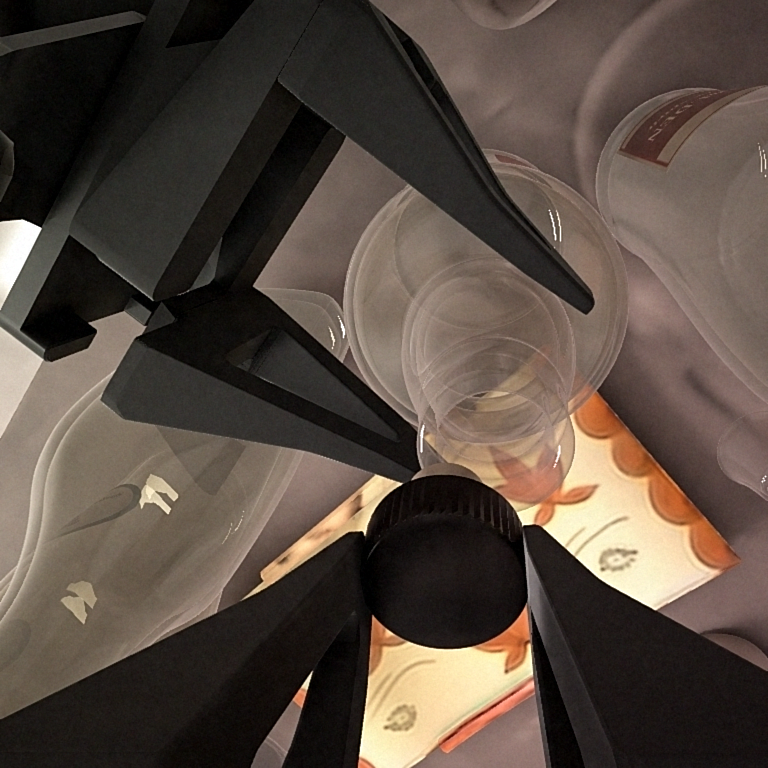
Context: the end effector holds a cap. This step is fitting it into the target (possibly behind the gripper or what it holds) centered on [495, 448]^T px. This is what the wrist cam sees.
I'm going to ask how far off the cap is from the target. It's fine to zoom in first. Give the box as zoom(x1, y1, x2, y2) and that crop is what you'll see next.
zoom(270, 260, 680, 670)
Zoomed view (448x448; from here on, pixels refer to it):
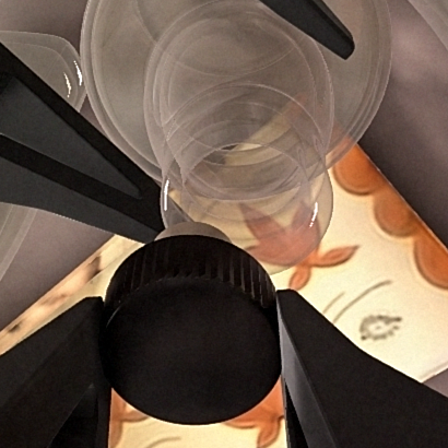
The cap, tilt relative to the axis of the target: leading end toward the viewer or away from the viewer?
toward
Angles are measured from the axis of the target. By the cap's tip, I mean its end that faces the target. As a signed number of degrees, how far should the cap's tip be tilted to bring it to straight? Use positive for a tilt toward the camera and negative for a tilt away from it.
-4°
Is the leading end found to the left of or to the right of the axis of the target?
left
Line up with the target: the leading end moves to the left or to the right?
right
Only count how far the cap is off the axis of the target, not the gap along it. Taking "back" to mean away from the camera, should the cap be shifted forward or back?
forward
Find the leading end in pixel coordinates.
x=192, y=255
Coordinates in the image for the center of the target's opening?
x=246, y=205
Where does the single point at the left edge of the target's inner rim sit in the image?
x=180, y=206
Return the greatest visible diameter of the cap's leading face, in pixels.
87 px
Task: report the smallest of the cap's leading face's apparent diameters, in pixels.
72 px
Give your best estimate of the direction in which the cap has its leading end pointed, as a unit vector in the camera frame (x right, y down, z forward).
[0.09, -0.42, 0.90]
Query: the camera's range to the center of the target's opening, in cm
14.6 cm
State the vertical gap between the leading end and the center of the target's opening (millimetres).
1 mm
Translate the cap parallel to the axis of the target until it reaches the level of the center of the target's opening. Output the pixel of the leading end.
x=193, y=252
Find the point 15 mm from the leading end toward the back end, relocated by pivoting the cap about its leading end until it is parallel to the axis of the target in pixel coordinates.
x=190, y=301
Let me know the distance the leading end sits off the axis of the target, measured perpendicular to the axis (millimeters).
13 mm
